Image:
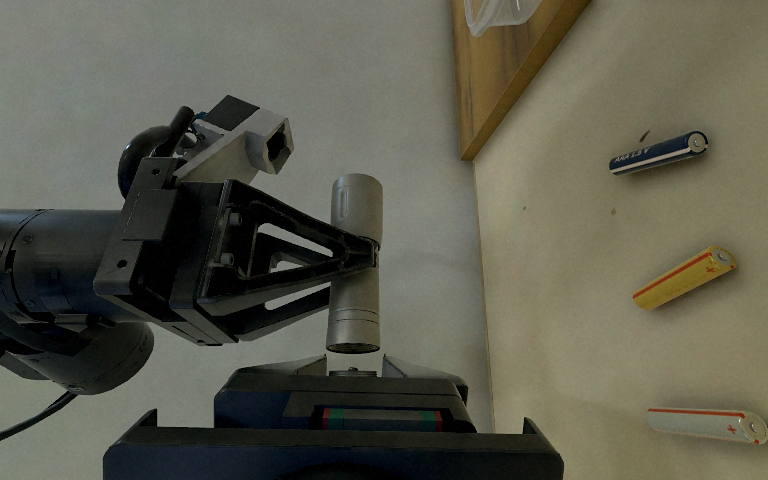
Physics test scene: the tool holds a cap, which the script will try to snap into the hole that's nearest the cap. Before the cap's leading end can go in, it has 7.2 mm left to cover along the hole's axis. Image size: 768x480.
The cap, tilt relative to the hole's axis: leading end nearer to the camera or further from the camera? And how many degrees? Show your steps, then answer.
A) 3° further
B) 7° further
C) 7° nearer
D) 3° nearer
If it were straight, the cap would be seen about 81° from end-on
It's seen about 88° from end-on
Its rear end leans 88 - 81 = 7° further from the camera, so its leading end points nearer to the camera
Answer: C
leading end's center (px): [353, 366]
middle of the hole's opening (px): [353, 348]
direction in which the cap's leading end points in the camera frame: [0.00, -0.93, 0.38]
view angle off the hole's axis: 79°
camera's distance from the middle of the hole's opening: 17.5 cm
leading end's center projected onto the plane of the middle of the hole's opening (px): [353, 351]
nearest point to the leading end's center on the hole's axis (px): [352, 364]
